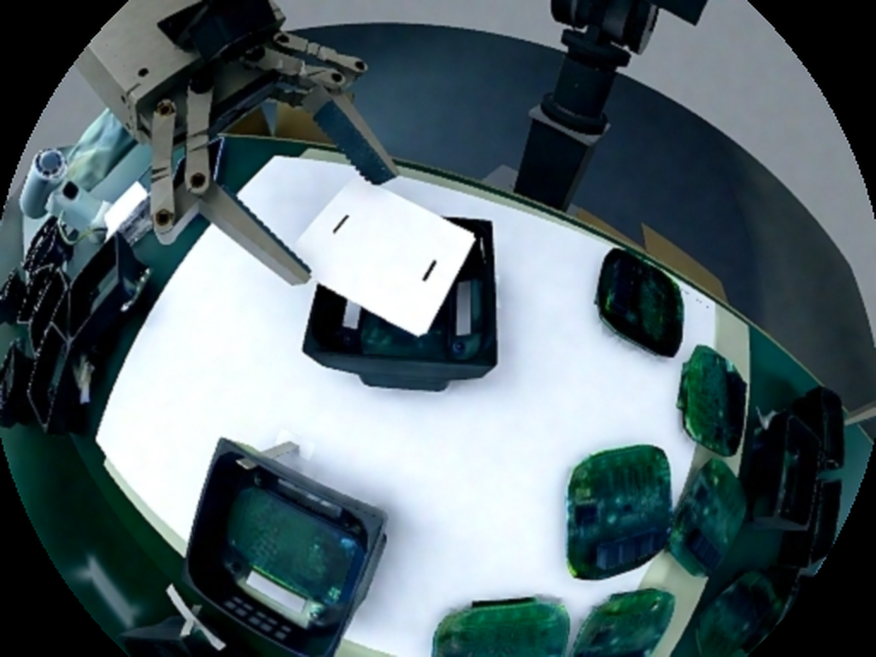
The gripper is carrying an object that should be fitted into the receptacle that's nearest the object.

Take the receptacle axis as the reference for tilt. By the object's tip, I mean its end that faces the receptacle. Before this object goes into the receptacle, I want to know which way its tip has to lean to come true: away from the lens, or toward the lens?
Toward the lens
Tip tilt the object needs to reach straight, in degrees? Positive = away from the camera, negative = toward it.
-8°
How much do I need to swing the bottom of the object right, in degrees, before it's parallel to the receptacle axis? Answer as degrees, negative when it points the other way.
11
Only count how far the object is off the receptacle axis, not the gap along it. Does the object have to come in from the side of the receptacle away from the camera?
Yes
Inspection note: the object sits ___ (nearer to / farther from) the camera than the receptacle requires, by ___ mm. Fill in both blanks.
Farther from, 13.5 mm
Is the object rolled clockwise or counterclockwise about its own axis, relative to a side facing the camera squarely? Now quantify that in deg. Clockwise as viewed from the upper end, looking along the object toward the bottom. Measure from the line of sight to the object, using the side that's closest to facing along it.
Clockwise, 23°
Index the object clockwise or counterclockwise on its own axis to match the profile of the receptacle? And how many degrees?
Counterclockwise, 22°
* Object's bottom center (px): (383, 246)
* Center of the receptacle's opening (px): (405, 276)
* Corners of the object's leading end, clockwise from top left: (364, 181), (466, 232), (410, 333), (292, 268)
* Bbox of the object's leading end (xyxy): [292, 181, 466, 333]
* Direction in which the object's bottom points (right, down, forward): [-0.23, 0.30, 0.93]
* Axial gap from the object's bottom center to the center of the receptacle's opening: 9.7 mm
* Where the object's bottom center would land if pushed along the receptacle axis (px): (385, 258)
